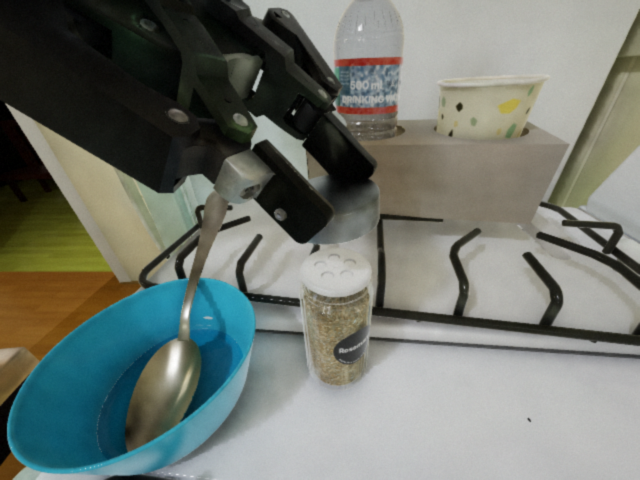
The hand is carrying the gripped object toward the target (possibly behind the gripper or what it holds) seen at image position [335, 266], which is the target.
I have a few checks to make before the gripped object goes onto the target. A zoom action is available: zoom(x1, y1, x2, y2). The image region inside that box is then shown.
zoom(250, 160, 430, 340)
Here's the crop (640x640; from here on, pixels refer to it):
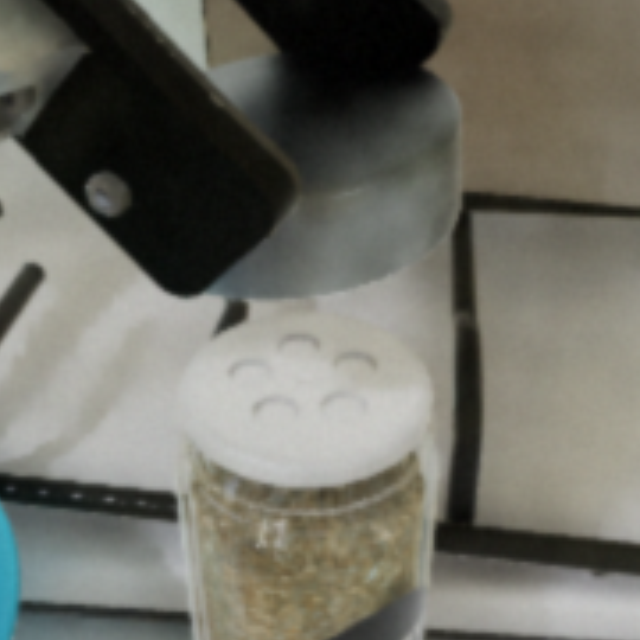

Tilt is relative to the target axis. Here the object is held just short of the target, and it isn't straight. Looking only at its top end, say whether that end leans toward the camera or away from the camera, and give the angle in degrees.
Toward the camera, 3°

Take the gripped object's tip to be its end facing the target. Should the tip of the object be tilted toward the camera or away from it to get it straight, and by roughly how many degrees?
Toward the camera, 3°

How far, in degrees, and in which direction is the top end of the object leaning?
5° to the left

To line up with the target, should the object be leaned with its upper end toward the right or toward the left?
Its upper end should be leaned toward the right.

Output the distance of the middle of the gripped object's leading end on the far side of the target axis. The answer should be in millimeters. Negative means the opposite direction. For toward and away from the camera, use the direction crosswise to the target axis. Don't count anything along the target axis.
+1

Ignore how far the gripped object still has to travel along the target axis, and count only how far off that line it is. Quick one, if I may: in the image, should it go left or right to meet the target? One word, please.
right

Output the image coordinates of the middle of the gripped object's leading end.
[294, 206]

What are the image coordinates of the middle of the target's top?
[304, 378]

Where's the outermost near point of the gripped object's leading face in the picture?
[296, 303]

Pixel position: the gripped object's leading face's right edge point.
[459, 190]

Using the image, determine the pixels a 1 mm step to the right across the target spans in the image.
6.5

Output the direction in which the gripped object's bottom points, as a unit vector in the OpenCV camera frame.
[0.13, 0.81, 0.57]

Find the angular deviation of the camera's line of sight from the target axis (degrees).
51 degrees

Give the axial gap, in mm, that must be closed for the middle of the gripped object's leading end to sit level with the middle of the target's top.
29 mm

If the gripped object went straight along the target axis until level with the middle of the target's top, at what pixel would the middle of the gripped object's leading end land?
[297, 374]
